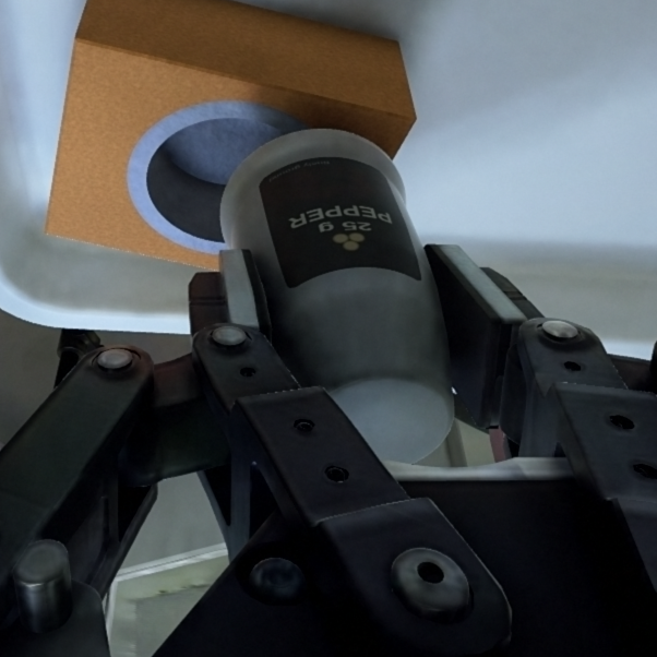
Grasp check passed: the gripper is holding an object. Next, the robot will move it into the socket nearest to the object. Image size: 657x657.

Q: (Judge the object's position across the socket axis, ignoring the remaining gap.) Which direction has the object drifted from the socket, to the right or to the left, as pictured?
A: It has drifted to the right.

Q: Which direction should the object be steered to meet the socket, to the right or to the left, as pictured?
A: It should be steered to the left.

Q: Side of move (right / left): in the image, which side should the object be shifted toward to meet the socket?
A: Left

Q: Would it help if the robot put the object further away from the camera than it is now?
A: Yes

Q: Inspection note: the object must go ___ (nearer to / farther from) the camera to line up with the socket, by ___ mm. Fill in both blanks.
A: Farther from, 5.9 mm

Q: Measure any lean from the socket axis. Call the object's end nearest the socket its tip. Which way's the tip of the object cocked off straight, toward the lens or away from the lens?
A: Away

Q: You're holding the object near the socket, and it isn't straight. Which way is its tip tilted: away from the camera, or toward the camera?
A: away

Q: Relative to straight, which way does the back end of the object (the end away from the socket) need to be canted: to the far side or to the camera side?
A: Far side

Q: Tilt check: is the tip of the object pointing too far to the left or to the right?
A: left

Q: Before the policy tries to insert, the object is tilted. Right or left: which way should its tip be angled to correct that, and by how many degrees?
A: Right, 6 degrees

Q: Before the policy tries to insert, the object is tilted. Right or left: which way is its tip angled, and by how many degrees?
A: Left, 6 degrees
